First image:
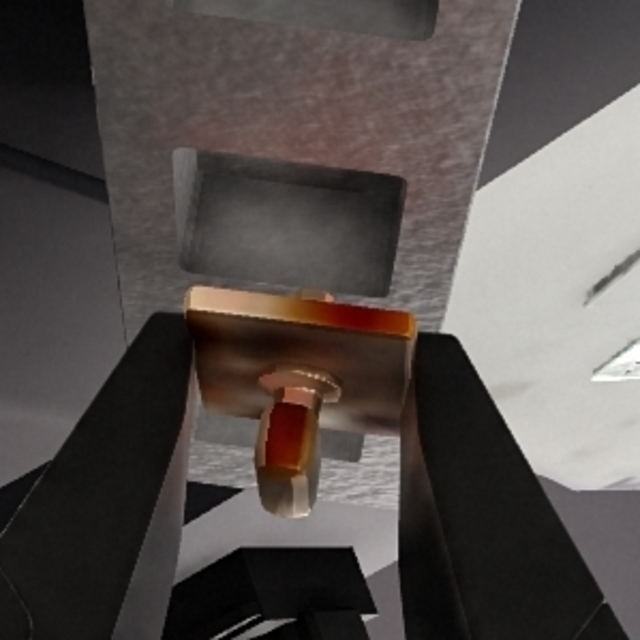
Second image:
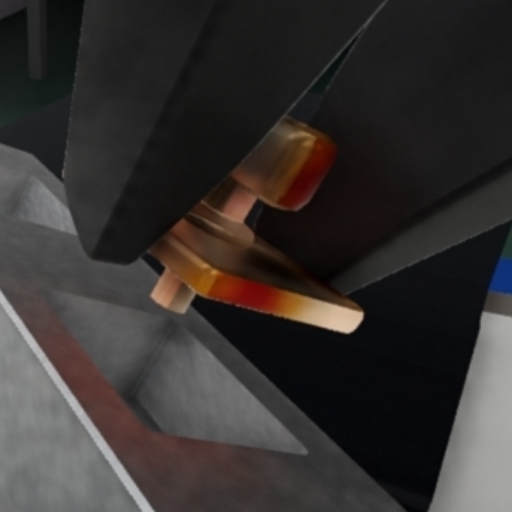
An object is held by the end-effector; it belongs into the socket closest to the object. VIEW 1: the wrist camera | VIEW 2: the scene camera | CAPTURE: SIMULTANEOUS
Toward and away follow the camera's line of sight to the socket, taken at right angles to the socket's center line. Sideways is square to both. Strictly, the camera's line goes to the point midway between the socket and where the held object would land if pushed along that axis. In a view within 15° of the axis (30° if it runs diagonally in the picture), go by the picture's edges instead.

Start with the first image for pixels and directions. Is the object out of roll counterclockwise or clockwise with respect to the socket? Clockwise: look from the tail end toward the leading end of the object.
counterclockwise
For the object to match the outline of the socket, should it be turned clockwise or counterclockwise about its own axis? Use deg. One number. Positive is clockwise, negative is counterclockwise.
3
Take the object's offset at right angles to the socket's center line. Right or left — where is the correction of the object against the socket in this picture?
Left
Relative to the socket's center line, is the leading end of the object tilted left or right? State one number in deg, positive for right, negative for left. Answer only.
1
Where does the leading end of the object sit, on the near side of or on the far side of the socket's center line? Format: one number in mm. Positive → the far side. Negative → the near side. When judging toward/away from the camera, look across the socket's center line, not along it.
1
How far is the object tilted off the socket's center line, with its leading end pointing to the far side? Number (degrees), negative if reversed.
0
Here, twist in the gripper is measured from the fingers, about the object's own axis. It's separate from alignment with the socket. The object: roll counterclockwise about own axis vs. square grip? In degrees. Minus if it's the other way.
4
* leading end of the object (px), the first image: (313, 296)
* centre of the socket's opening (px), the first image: (286, 227)
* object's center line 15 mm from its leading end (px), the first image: (289, 452)
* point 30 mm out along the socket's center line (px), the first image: (239, 541)
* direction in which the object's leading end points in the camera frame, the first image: [0.15, -0.84, 0.53]
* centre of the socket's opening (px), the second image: (165, 365)
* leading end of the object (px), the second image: (167, 303)
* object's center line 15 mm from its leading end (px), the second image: (253, 156)
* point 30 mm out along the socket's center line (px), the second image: (342, 71)
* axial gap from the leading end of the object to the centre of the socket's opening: 6 mm
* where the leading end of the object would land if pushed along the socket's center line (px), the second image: (136, 356)
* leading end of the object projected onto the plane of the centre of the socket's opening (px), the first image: (321, 235)
